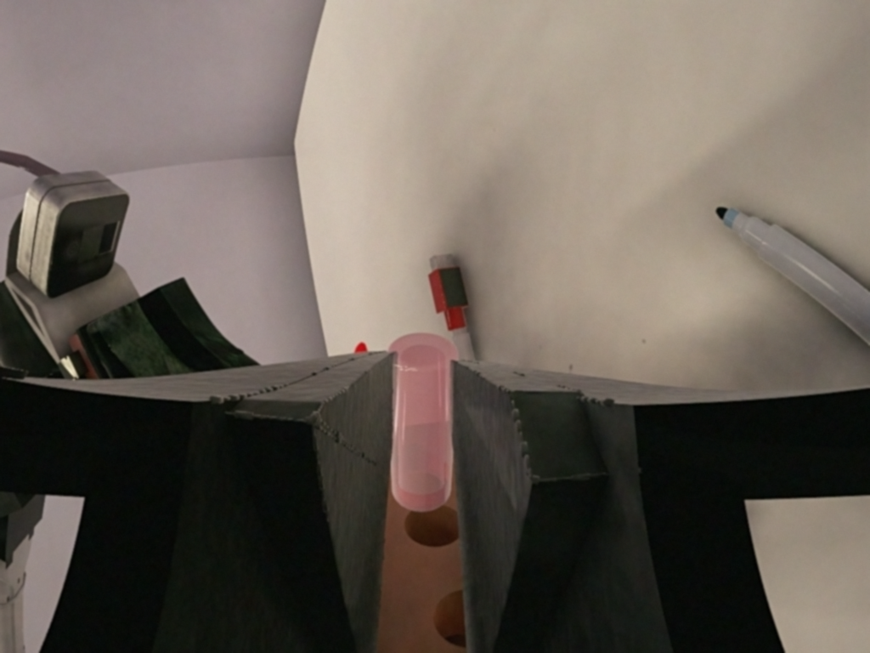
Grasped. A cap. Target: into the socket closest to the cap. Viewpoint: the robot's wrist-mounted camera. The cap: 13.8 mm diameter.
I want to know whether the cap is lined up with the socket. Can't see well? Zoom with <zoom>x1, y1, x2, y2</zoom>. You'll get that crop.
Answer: <zoom>180, 250, 570, 640</zoom>
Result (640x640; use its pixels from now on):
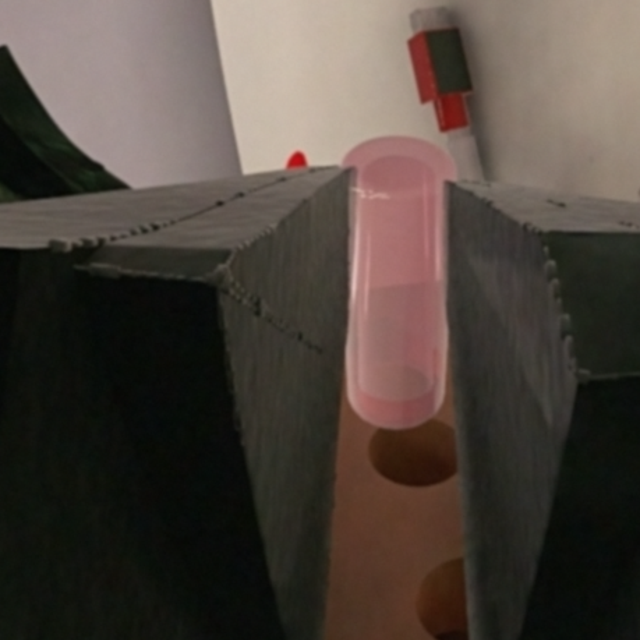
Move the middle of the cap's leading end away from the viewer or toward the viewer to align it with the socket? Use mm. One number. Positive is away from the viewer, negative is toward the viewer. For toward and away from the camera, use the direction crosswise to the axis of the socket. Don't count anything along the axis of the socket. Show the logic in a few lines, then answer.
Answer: Leading end at (395, 391), socket at (416, 450)
Gap along the axis ≈ 12.9 mm
Pushed straight in, it lands at (395, 450)
Its miss has a component of 1.0 px toward the viewer
Scale that way ≈ 4.66 px/mm
Offset = 1.0 / 4.66 = 0.2 mm
=> 0.2
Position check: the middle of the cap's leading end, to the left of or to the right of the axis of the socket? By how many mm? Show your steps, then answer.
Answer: Leading end at (395, 391), socket at (416, 450)
Gap along the axis ≈ 12.9 mm
Pushed straight in, it lands at (395, 450)
Its miss has a component of 21.8 px to the left
Scale that way ≈ 6.48 px/mm
Offset = 21.8 / 6.48 = 3.4 mm
=> 3.4 mm left
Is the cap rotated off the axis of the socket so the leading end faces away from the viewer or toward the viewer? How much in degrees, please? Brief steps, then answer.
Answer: If it were straight, the cap would be seen about 47° from end-on
It's seen about 39° from end-on
Its tail end leans 47 - 39 = 8° toward the viewer, so its leading end points away from the viewer
=> 8 degrees away
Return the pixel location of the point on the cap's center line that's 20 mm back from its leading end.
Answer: (396, 290)
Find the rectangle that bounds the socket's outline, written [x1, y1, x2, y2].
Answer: [367, 416, 465, 487]
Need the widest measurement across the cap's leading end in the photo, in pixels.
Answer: 96
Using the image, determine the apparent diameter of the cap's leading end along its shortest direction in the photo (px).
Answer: 72
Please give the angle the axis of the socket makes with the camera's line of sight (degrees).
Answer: 42
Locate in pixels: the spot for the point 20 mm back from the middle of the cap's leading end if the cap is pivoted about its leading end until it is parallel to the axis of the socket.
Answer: (397, 277)
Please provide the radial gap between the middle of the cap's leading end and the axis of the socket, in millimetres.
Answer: 3.4
